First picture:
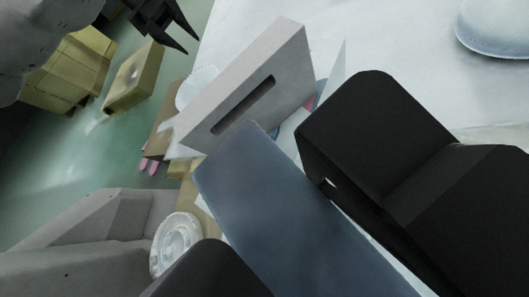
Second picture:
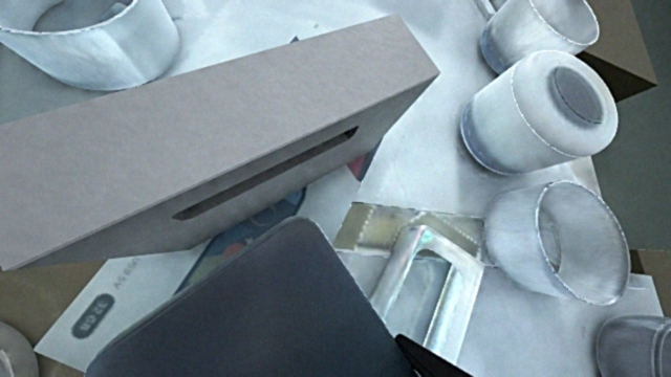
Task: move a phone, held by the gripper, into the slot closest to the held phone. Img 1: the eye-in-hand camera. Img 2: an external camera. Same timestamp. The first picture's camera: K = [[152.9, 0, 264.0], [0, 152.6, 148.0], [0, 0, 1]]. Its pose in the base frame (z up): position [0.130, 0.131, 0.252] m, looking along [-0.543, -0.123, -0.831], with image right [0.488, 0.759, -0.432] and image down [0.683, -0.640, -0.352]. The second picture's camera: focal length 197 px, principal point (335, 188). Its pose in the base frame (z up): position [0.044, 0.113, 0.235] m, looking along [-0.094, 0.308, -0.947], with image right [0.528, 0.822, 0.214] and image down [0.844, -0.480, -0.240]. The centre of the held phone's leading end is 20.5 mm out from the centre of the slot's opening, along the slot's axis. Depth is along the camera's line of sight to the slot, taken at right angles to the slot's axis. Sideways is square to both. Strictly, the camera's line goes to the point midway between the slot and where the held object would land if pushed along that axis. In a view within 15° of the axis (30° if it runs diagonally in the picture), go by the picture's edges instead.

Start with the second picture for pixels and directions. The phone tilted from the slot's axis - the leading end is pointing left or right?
left
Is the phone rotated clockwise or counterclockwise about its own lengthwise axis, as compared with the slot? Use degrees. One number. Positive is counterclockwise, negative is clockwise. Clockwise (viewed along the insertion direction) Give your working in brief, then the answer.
Across its leading end, its midline runs from (91, 353) to (295, 212)
Matched to the slot, that would run from (94, 351) to (295, 212)
So it's rolled about 1° clockwise
So: -1
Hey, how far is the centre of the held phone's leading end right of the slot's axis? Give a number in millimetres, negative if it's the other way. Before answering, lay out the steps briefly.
Leading end at (210, 271), slot at (280, 169)
Gap along the axis ≈ 20.5 mm
Pushed straight in, it lands at (181, 215)
Its miss has a component of 108.6 px left
Scale that way ≈ 3.09 px/mm
Offset = 108.6 / 3.09 = 35.1 mm
So: -35.1
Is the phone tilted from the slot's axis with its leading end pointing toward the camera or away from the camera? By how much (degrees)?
12 deg toward
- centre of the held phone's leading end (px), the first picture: (220, 146)
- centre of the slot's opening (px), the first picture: (242, 107)
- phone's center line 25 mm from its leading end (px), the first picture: (236, 167)
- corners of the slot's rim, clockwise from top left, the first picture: (208, 131), (271, 73), (276, 83), (217, 136)
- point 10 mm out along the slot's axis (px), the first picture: (247, 113)
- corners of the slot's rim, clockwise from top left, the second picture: (167, 217), (360, 124), (352, 138), (186, 221)
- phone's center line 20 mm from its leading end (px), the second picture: (248, 319)
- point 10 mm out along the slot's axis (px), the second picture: (293, 190)
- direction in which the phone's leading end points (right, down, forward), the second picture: [-0.53, -0.84, -0.13]
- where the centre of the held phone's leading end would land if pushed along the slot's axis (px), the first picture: (212, 131)
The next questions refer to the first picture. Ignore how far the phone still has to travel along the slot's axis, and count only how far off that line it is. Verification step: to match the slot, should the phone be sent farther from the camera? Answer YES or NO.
NO
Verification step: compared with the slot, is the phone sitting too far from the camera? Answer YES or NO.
YES
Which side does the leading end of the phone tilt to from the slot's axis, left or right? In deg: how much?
7 deg left
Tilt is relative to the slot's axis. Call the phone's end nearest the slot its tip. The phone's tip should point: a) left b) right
b
